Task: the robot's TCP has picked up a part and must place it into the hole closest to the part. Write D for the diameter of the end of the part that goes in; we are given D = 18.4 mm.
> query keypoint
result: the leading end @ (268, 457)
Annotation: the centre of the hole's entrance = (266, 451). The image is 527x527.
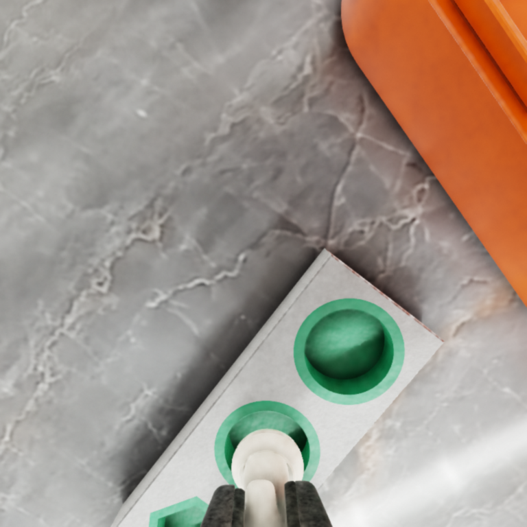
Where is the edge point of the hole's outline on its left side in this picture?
(224, 447)
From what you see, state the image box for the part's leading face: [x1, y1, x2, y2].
[234, 426, 301, 488]
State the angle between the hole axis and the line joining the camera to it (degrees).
31°
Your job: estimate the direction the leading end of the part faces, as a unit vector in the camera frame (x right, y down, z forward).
[0.04, -0.16, 0.99]
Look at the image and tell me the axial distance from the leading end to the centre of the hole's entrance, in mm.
5.6 mm
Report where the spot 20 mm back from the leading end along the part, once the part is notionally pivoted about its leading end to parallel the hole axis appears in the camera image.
(264, 509)
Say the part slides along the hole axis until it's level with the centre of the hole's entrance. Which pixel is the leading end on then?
(268, 446)
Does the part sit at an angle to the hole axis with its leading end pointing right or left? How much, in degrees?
0°
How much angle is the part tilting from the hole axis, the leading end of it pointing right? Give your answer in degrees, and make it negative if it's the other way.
0
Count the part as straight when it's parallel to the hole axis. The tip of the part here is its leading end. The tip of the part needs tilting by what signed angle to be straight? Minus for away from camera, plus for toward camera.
-2°
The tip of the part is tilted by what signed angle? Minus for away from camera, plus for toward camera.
+2°
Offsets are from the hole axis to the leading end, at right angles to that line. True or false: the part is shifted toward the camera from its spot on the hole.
True
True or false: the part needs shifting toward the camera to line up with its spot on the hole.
False
